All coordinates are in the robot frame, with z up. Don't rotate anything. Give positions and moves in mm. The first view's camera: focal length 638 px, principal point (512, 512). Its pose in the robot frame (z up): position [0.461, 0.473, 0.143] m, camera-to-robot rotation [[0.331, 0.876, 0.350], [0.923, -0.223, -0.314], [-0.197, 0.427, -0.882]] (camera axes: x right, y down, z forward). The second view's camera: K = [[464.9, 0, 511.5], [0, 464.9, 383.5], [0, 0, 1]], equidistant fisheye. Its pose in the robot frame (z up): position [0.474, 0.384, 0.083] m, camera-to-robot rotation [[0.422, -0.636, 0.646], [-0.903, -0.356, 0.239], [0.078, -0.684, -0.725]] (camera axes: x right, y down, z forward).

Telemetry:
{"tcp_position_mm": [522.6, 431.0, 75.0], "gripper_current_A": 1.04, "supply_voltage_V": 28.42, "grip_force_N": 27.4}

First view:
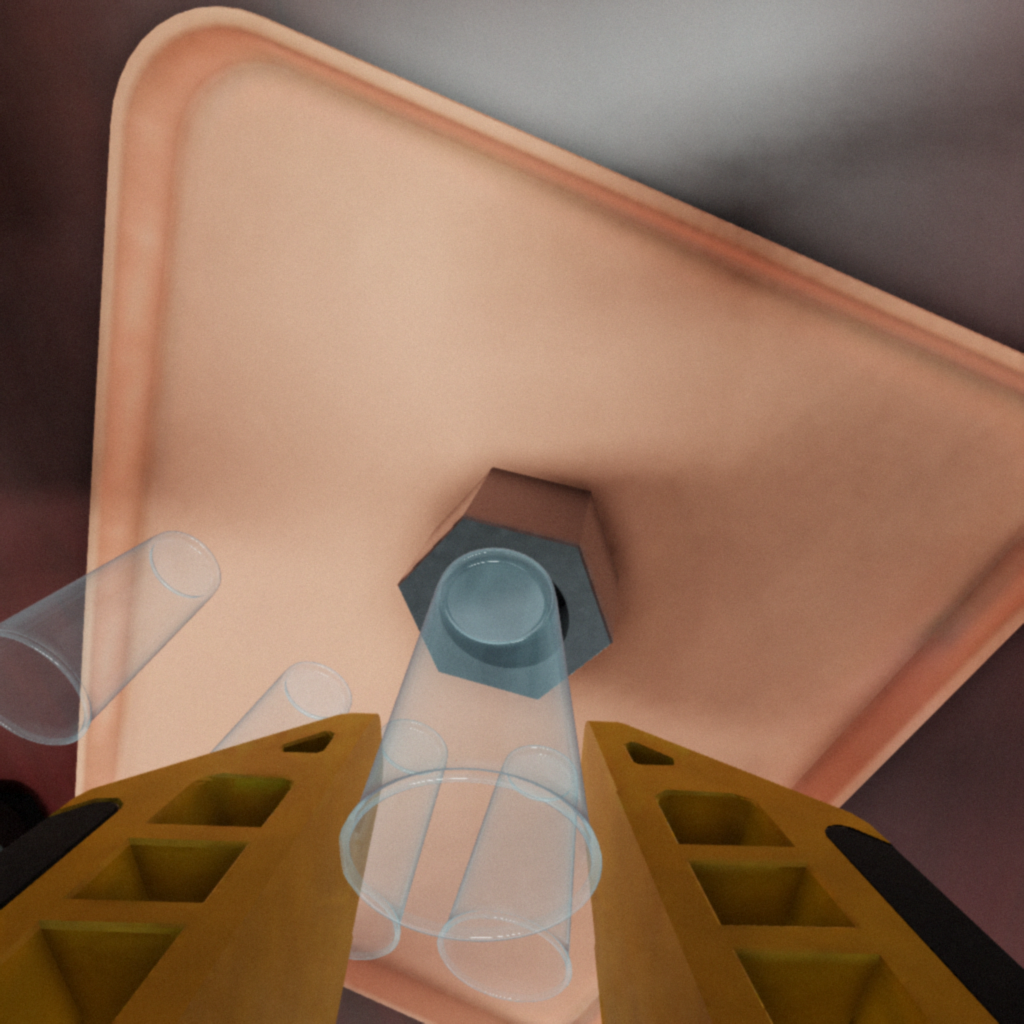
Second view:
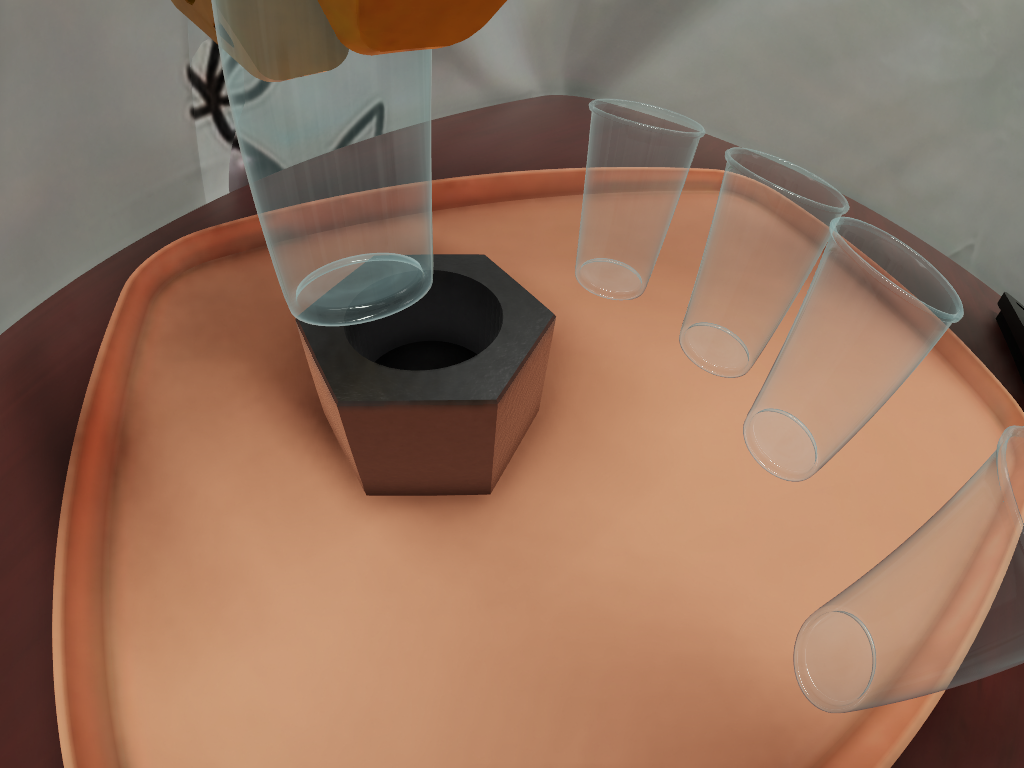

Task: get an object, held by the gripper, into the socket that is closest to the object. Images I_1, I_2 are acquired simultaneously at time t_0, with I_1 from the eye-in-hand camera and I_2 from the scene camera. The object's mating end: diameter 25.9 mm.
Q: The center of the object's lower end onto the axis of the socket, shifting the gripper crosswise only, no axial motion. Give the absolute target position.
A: [532.7, 426.3, 75.0]

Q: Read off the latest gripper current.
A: 1.04 A

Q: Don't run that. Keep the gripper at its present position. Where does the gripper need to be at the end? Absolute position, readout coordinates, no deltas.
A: [522.6, 431.0, 75.0]
